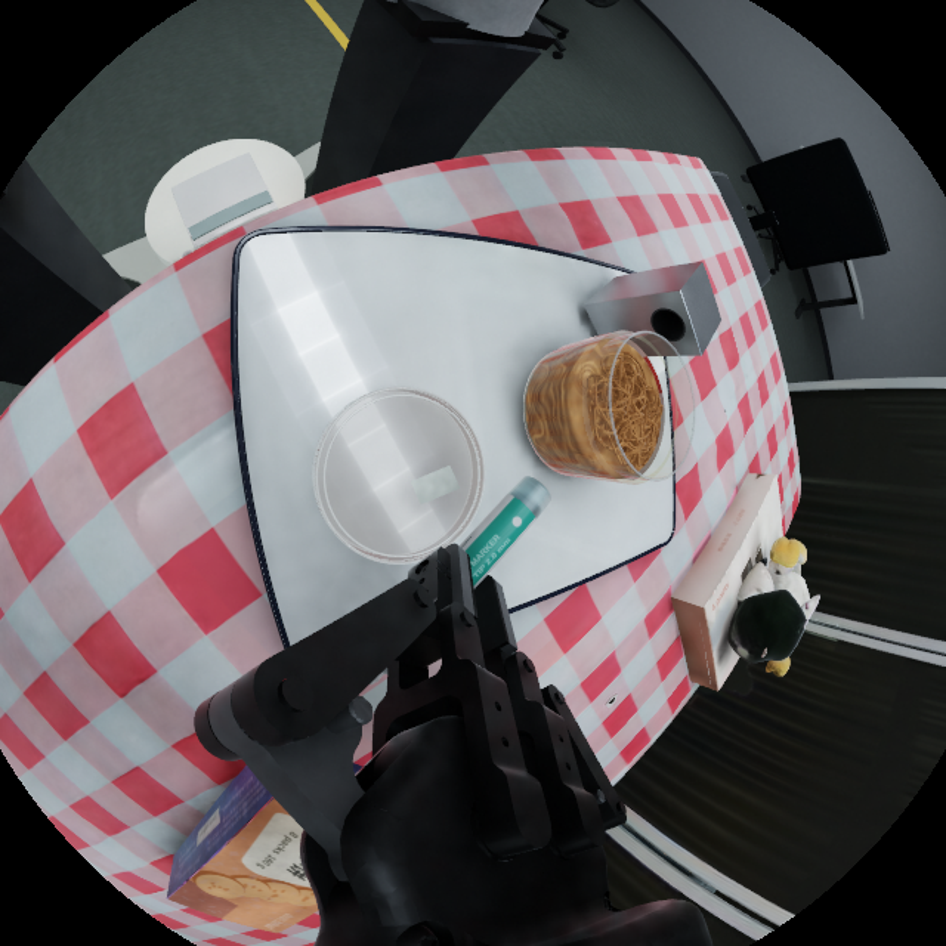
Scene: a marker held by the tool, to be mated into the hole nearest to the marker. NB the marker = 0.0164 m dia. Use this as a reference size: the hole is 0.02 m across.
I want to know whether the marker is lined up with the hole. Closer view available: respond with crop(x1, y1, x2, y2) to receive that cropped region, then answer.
crop(330, 180, 760, 610)
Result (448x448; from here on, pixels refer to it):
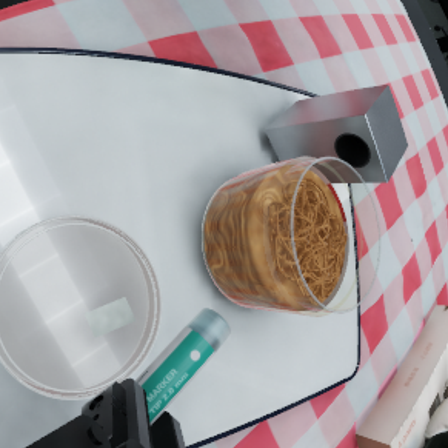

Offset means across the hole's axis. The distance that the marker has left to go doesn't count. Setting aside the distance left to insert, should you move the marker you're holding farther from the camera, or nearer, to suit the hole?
Nearer

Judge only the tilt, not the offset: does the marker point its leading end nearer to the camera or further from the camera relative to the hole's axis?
Nearer

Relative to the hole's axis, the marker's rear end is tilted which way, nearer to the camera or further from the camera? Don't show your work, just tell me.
Further
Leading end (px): [218, 319]
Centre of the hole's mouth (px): [352, 150]
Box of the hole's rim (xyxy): [336, 135, 368, 166]
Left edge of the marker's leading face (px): [204, 306]
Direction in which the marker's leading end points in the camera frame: [0.67, -0.71, 0.22]
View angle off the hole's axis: 37.4 deg
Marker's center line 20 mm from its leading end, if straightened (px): [187, 355]
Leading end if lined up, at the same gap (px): [222, 314]
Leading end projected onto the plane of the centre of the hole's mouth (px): [346, 158]
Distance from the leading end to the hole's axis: 7.4 mm
